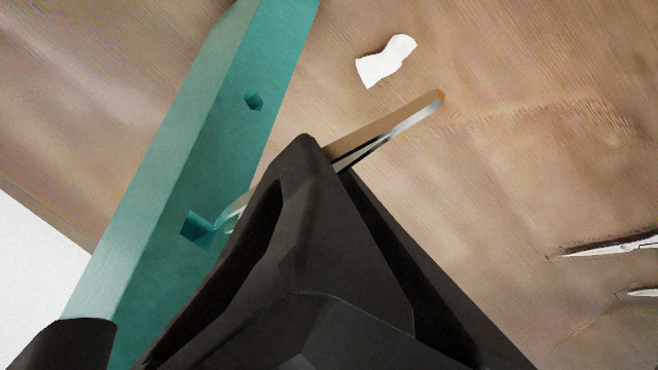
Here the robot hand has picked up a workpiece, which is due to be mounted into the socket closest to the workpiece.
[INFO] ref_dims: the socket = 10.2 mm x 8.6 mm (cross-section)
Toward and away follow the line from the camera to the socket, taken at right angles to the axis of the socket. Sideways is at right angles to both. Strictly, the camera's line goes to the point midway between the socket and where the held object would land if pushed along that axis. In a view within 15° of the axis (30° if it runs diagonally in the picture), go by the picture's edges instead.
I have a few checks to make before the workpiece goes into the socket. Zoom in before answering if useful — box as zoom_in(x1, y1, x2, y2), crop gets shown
zoom_in(160, 160, 270, 270)
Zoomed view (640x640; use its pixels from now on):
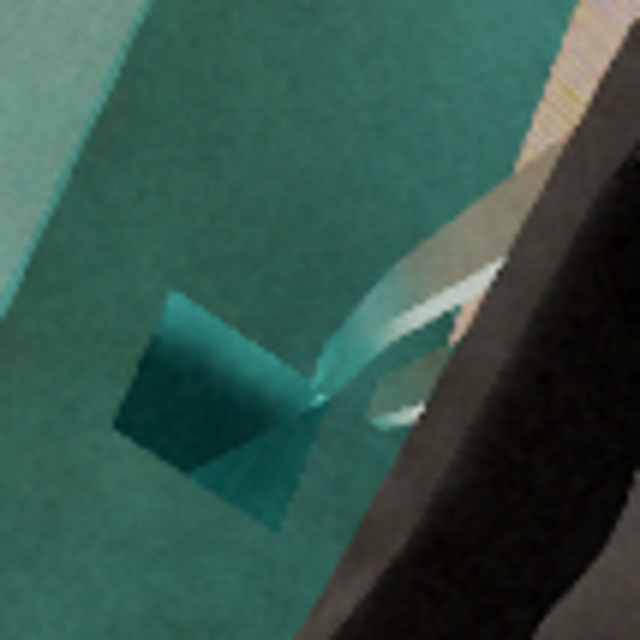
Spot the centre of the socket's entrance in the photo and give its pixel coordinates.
[224, 410]
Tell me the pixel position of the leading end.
[354, 387]
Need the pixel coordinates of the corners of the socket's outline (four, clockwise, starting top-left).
[172, 288], [332, 395], [277, 534], [111, 427]
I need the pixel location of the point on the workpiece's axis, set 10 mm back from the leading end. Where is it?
[467, 319]
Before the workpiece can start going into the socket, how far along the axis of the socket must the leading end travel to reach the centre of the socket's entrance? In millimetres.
10 mm
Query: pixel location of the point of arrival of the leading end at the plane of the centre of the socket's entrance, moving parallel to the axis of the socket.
[240, 448]
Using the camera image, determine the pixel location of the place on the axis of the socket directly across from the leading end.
[337, 348]
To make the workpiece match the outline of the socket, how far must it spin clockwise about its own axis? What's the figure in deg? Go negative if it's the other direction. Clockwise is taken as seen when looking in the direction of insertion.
4
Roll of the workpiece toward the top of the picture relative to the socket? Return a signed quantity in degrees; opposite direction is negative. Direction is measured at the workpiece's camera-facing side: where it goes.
-4
